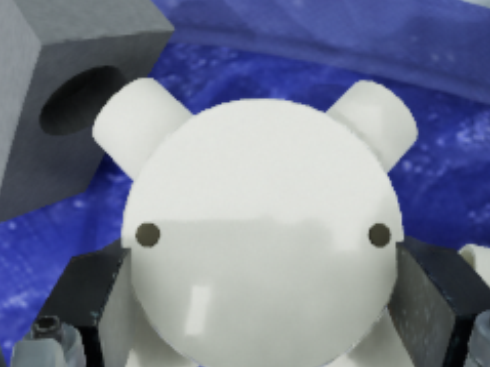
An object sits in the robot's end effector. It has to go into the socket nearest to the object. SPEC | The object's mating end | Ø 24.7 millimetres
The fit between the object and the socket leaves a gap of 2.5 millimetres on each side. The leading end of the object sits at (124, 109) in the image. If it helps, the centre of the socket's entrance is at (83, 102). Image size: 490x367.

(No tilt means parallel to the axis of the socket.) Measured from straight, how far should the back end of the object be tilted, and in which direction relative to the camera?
4°, toward the camera

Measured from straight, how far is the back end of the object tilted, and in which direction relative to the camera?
4°, away from the camera

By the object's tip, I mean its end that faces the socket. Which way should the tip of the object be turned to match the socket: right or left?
Right

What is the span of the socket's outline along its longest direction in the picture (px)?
99 px

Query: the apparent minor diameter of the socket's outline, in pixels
50 px

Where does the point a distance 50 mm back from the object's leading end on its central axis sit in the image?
(246, 230)

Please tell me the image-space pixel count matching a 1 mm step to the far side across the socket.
1.7

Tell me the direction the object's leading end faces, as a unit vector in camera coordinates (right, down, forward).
[-0.70, -0.70, 0.12]

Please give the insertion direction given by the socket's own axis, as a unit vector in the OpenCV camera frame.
[-0.58, -0.80, 0.19]

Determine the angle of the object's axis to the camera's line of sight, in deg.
67°

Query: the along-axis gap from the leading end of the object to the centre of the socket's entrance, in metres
0.009 m

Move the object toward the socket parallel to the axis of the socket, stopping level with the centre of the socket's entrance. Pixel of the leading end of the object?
(108, 86)

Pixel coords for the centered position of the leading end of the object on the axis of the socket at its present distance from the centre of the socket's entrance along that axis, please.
(99, 125)
